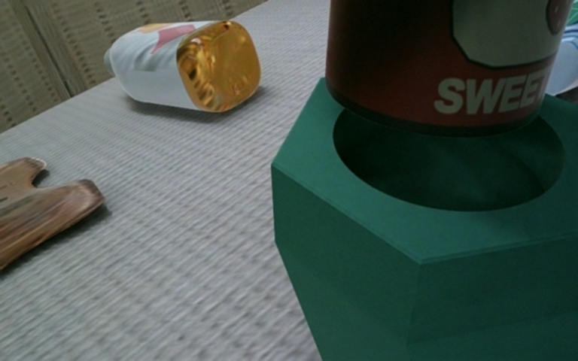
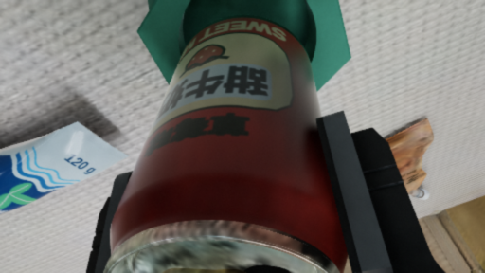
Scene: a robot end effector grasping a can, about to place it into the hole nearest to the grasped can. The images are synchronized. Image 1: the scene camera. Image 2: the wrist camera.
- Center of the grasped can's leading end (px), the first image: (428, 89)
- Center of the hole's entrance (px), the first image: (444, 136)
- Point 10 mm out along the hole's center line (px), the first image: (451, 101)
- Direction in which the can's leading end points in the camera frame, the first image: [-0.04, 0.84, 0.55]
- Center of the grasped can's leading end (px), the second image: (245, 79)
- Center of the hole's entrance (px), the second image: (247, 45)
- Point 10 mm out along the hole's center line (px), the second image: (249, 55)
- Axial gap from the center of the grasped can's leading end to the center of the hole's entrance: 7 mm
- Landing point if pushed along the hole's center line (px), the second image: (244, 72)
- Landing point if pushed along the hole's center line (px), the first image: (425, 112)
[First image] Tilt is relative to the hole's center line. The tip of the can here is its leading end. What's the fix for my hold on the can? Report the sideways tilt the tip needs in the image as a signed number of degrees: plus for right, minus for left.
2°
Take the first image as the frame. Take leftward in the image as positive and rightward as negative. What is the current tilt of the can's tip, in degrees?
2°
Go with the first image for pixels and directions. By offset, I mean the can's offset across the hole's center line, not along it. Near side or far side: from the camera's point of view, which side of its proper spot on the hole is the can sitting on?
Far side
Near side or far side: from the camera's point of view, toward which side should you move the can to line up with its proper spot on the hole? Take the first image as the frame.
Near side
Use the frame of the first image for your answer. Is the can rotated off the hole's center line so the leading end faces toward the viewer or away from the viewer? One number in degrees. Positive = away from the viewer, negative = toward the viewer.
-6
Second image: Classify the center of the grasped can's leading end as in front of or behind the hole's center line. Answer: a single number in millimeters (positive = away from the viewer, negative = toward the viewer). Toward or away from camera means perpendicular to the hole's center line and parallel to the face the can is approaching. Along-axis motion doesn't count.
+11
